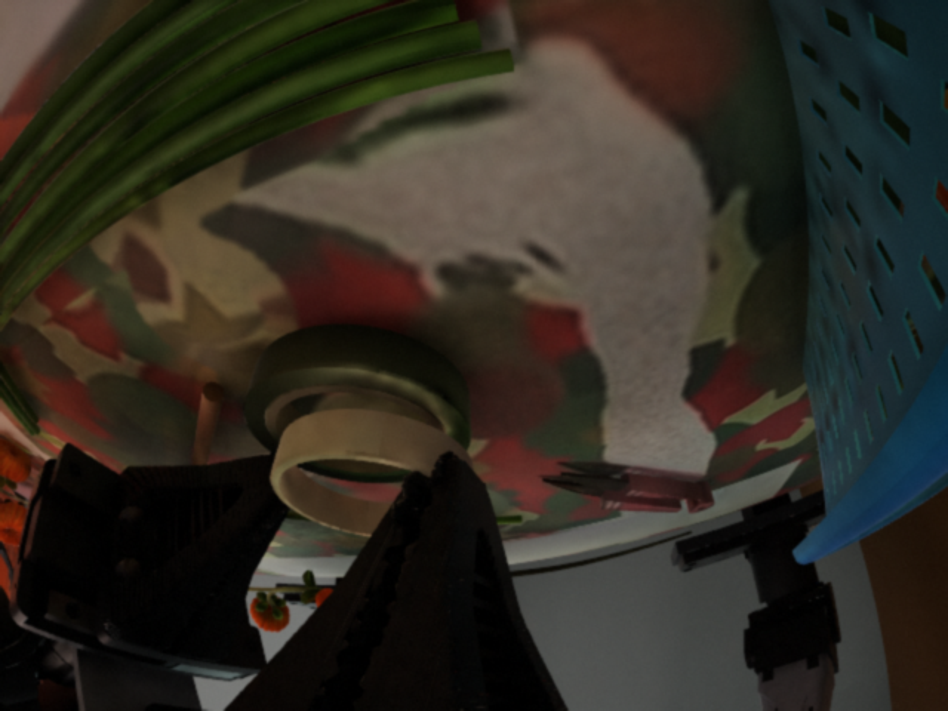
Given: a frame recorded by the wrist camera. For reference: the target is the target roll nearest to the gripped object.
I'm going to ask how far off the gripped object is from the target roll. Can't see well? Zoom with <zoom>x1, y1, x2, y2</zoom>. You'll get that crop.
<zoom>210, 200, 660, 650</zoom>
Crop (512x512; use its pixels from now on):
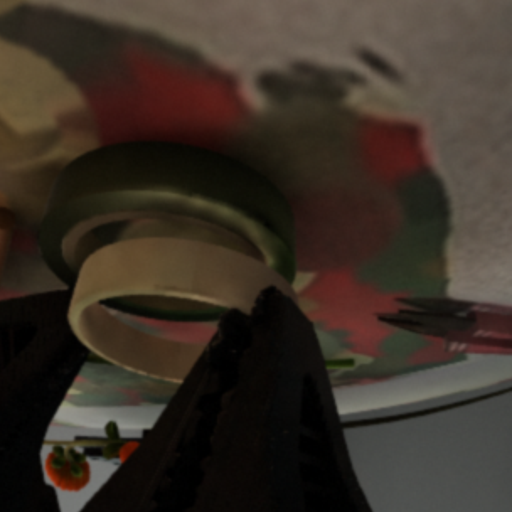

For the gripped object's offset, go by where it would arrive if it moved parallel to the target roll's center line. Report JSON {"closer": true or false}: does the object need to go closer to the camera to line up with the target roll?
{"closer": false}

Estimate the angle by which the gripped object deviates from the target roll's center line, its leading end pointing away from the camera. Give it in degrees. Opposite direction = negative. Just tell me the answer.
+3

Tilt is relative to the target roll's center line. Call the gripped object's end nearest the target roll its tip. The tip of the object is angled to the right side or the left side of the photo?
It is angled to the right side.

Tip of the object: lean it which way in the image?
Left
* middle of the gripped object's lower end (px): (187, 303)
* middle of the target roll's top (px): (164, 272)
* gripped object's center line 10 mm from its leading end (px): (181, 344)
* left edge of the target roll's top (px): (37, 253)
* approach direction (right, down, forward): [-0.04, -0.76, 0.64]
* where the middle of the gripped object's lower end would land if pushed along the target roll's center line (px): (190, 269)
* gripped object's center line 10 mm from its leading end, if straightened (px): (184, 346)
